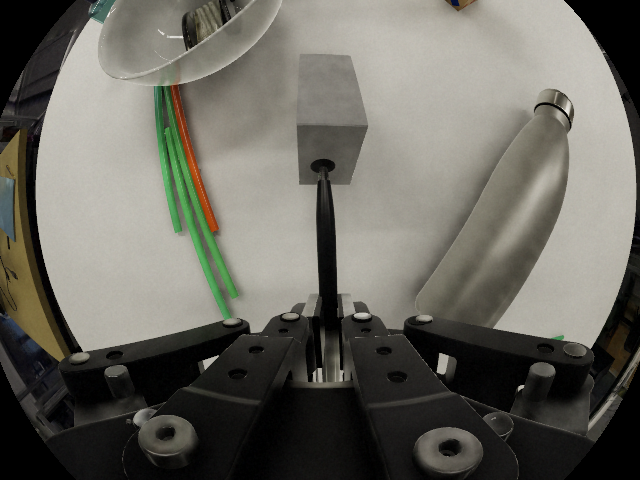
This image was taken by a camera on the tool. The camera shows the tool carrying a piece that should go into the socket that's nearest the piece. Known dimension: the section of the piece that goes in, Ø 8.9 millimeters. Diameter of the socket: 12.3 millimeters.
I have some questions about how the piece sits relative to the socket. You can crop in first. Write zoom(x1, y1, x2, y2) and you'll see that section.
zoom(270, 110, 370, 210)
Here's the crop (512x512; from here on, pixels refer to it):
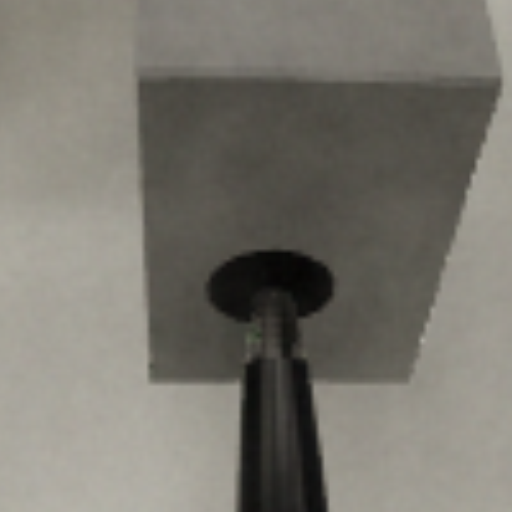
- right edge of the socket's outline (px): (335, 286)
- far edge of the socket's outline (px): (272, 324)
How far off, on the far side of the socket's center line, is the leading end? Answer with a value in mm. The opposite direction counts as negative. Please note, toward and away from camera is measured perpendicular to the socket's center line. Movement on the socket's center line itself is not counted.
-4
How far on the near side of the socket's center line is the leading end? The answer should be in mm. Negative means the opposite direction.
+4
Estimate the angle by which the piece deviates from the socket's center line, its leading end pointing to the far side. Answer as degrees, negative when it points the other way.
-21
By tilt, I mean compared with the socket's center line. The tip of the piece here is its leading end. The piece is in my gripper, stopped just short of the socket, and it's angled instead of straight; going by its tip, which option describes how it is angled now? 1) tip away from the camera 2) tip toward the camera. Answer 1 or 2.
2
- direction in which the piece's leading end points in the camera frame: [-0.04, -1.00, -0.06]
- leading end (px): (272, 291)
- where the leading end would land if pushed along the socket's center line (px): (271, 264)
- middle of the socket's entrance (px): (270, 288)
